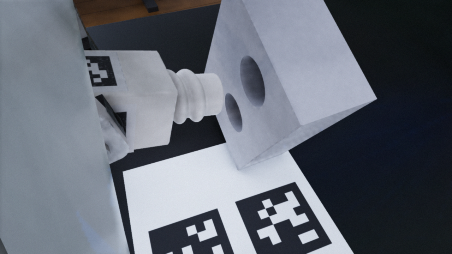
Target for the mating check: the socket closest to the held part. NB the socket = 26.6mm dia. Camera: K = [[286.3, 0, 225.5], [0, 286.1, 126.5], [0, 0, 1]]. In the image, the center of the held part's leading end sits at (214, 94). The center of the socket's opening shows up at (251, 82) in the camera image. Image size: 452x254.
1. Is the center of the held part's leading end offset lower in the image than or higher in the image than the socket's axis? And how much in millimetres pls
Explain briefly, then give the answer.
Leading end at (214, 94), socket at (251, 82)
Gap along the axis ≈ 20.1 mm
Pushed straight in, it lands at (251, 83)
Its miss has a component of 1.3 px down in the image
Scale that way ≈ 2.0 px/mm
Offset = 1.3 / 2.0 = 0.6 mm
So: 0.6 mm lower

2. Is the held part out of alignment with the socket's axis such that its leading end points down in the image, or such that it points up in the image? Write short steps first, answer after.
Leading end at (214, 94)
30 mm back along its center line: (152, 98)
If it were straight, that would be at (153, 111)
The difference has a component of 12.7 px up in the image
At about 2.27 px/mm, that's 12.7 / 2.27 = 5.6 mm
Its back end leans asin(5.6 / 30) = 11° that way, so its leading end points down in the image
So: down

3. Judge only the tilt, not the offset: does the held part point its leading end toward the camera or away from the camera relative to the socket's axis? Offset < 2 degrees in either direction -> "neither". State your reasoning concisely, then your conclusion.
If it were straight, the held part would be seen about 74° from end-on
It's seen about 64° from end-on
Its back end leans 74 - 64 = 10° toward the camera, so its leading end points away from the camera
So: away

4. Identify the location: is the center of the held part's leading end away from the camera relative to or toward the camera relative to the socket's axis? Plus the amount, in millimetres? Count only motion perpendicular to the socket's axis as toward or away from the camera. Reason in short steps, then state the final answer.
Leading end at (214, 94), socket at (251, 82)
Gap along the axis ≈ 20.1 mm
Pushed straight in, it lands at (251, 83)
Its miss has a component of 0.4 px away from the camera
Scale that way ≈ 0.8 px/mm
Offset = 0.4 / 0.8 = 0.5 mm
So: 0.5 mm away

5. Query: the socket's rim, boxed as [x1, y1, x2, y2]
[240, 55, 265, 107]

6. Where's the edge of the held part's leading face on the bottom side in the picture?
(217, 114)

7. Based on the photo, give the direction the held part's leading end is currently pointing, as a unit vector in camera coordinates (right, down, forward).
[0.88, -0.12, 0.46]

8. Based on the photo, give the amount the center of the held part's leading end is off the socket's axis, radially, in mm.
0.8
